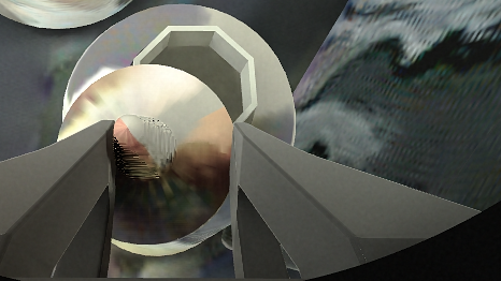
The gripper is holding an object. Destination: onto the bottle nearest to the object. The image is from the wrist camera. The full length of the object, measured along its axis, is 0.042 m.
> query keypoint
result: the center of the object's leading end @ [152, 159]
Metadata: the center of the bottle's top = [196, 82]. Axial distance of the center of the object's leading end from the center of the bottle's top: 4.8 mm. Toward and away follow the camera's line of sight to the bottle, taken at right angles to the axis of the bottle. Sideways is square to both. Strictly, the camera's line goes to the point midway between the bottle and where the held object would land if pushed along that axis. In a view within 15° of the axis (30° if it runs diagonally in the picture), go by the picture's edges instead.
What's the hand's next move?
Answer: Tilt the object's top 8° to the right and 7° further from the camera, pivoting on its lower end. Move the object 2.2 mm to the right and 22.6 mm further from the camera. Then guide it straight on.
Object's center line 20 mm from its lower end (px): [142, 146]
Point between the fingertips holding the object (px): [173, 150]
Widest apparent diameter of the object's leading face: 168 px
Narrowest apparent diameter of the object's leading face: 163 px
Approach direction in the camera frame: [-0.16, 0.29, 0.94]
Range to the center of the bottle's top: 16.2 cm
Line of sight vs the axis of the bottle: 19°
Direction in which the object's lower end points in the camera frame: [0.01, 0.23, 0.97]
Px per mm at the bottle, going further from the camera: 3.9
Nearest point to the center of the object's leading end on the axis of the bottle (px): [198, 75]
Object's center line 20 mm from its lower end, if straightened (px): [160, 139]
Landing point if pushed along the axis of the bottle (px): [151, 163]
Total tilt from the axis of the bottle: 11°
